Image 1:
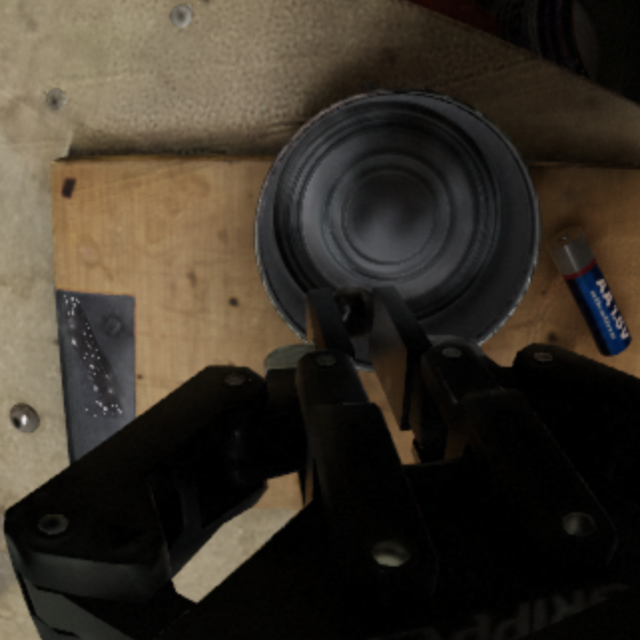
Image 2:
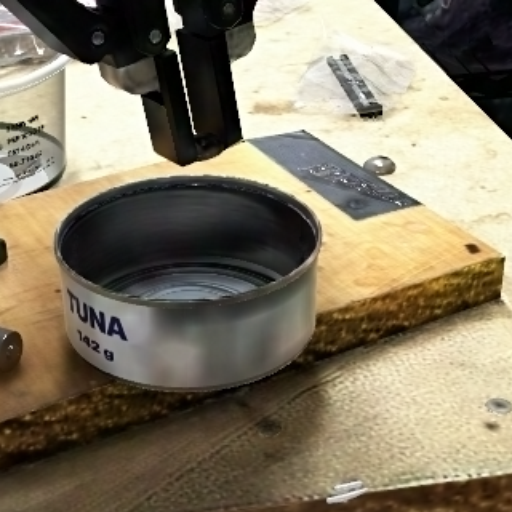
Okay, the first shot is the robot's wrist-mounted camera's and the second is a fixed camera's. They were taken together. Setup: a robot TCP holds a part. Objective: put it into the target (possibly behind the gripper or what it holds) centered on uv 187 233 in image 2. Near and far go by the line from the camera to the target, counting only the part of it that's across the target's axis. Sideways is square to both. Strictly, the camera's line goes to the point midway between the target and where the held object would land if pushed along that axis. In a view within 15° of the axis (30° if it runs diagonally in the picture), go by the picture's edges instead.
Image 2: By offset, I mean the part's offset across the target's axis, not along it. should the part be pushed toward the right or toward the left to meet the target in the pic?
toward the left

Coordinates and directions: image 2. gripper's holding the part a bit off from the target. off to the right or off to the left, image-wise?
to the right

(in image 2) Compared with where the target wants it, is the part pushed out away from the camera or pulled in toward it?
Pushed out

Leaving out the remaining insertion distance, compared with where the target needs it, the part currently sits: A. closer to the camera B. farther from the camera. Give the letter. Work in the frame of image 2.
B

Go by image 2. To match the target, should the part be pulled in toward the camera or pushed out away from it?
Pulled in

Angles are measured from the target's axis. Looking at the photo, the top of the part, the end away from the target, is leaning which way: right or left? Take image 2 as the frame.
left
